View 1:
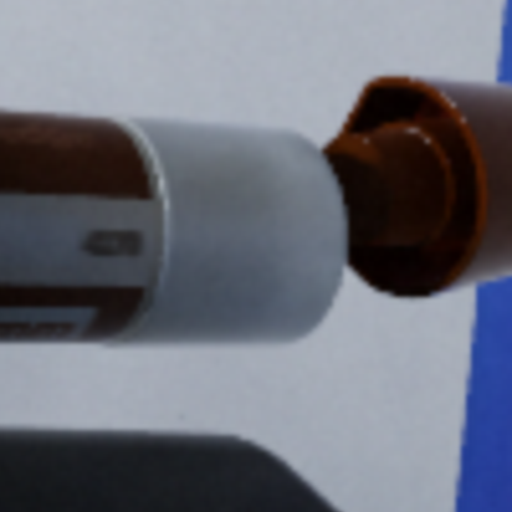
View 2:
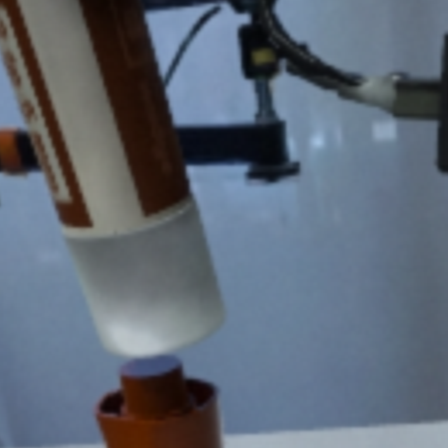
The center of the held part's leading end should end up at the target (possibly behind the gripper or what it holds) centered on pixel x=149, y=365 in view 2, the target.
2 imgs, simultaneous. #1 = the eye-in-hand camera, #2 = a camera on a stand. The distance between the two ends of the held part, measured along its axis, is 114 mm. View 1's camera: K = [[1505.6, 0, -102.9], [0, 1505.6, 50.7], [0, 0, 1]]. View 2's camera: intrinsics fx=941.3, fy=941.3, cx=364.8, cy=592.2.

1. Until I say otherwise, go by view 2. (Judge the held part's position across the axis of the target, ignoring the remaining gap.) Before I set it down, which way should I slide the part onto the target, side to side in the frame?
Left
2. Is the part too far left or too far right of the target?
right
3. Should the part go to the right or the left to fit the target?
It should go to the left.
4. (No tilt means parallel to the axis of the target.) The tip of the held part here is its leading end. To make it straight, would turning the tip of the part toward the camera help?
Yes
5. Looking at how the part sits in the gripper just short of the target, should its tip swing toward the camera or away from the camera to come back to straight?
Its tip should swing 4° toward the camera.
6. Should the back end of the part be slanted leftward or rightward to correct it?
It should be slanted rightward.
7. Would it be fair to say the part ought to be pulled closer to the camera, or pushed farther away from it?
pushed
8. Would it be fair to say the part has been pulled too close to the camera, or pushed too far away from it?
pulled
